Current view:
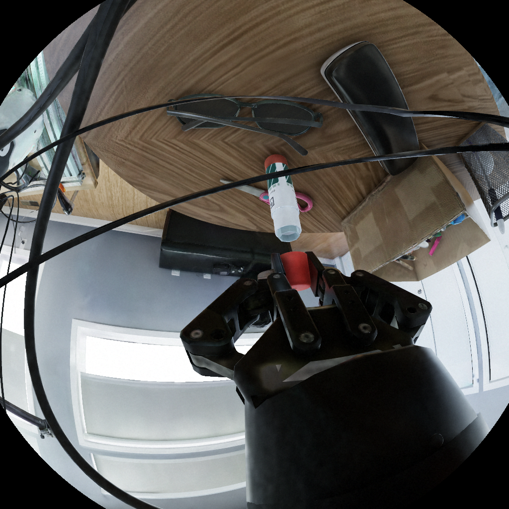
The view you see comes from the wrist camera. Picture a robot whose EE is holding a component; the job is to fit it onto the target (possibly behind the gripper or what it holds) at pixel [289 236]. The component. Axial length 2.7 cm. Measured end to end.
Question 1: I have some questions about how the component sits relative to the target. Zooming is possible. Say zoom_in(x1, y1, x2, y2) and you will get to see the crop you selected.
zoom_in(260, 210, 360, 310)
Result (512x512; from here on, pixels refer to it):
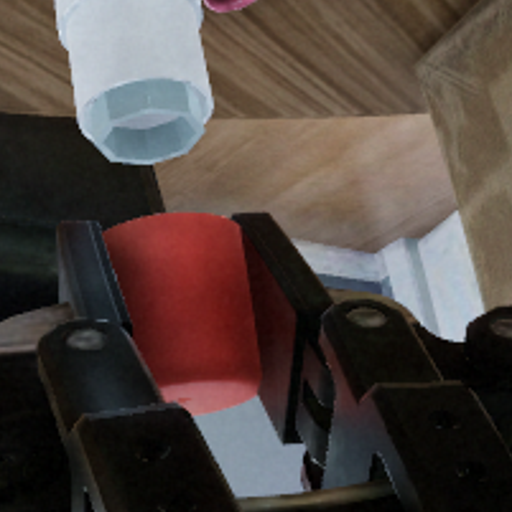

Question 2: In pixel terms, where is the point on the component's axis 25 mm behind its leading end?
(183, 391)

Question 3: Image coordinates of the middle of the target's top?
(149, 137)

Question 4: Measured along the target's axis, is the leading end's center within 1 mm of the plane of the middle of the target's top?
no

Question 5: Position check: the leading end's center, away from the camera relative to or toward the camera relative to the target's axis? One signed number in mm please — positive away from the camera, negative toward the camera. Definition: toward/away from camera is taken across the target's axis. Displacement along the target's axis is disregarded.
3.9

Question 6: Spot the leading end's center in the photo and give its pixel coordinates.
(164, 245)

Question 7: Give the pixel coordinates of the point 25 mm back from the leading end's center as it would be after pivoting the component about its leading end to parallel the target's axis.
(184, 390)

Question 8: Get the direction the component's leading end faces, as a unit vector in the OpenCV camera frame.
[-0.05, -0.91, 0.41]

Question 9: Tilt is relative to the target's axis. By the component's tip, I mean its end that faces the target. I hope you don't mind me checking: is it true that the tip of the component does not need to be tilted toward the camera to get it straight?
Yes

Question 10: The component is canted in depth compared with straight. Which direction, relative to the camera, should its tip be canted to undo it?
Away from the camera

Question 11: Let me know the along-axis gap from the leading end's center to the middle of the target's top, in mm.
18.4 mm

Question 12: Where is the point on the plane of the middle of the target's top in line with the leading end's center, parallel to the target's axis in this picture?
(150, 149)

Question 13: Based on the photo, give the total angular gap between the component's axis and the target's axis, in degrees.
1.9°
